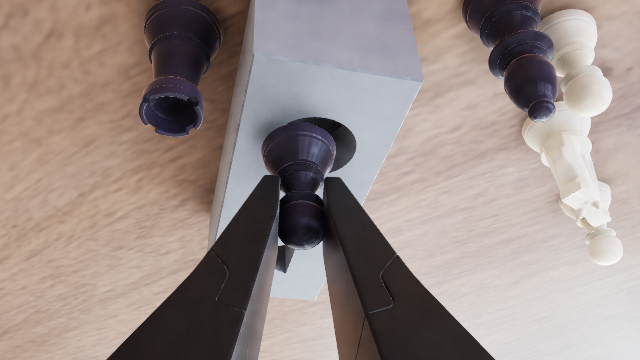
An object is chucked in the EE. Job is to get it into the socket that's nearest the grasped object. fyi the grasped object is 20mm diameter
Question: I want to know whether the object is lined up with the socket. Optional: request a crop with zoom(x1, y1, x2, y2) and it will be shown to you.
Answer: zoom(200, 70, 460, 330)
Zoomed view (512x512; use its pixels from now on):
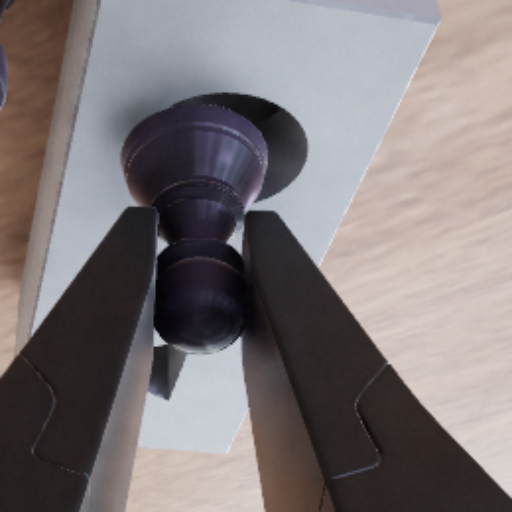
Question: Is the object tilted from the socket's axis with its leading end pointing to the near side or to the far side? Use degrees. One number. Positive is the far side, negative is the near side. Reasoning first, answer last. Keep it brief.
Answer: If it were straight, the object would be seen about 48° from end-on
It's seen about 44° from end-on
Its tail end leans 48 - 44 = 4° to the near side, so its leading end points to the far side
Final answer: 4
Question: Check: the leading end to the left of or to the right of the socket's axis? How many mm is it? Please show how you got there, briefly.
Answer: Leading end at x=194, y=158, socket at x=222, y=153
Gap along the axis ≈ 3.7 mm
Pushed straight in, it lands at x=193, y=138
Its miss has a component of 28.0 px left
Scale that way ≈ 7.19 px/mm
Offset = 28.0 / 7.19 = 3.9 mm
Final answer: 3.9 mm left
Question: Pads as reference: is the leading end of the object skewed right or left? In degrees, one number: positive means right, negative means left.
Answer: -2
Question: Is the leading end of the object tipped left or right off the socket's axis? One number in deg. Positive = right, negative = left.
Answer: 0
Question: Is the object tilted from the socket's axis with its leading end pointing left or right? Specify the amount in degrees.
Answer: 0 degrees
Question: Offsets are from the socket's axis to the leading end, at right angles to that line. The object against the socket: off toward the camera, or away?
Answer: toward the camera
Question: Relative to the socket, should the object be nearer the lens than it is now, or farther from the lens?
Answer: Farther
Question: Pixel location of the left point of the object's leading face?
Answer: x=120, y=161
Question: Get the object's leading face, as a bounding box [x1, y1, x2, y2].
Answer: [120, 103, 267, 208]
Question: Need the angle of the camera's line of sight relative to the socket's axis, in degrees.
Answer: 48
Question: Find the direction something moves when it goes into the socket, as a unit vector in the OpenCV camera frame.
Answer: [-0.04, -0.78, 0.63]
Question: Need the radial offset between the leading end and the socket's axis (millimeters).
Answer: 5.2
